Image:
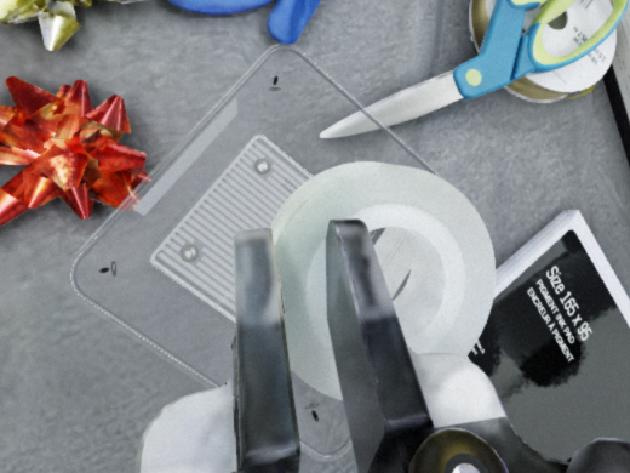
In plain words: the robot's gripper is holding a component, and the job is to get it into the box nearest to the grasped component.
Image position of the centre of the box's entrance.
(309, 243)

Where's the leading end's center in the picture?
(364, 263)

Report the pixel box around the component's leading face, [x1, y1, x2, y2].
[261, 162, 456, 362]

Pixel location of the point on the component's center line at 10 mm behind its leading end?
(375, 274)

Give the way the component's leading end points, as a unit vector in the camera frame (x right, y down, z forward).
[-0.25, -0.09, 0.96]

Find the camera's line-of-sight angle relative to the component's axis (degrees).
22.2

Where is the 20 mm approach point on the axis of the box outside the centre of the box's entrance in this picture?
(327, 243)

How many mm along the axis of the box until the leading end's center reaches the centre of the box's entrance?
Can't tell exactly when looking along the axis: roughly 18 to 32 mm. A side view would settle it.

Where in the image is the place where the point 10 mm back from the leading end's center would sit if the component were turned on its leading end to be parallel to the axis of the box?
(379, 265)

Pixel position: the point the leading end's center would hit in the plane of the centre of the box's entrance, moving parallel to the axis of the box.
(331, 258)

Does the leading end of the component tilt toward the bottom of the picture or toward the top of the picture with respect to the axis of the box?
up

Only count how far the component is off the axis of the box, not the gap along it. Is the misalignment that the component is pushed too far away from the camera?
Yes

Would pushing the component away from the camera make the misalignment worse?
Yes

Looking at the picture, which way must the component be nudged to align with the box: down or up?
Up

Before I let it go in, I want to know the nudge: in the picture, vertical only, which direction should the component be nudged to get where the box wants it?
Up

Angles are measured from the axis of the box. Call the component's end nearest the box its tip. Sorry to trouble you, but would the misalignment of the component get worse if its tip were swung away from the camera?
Yes
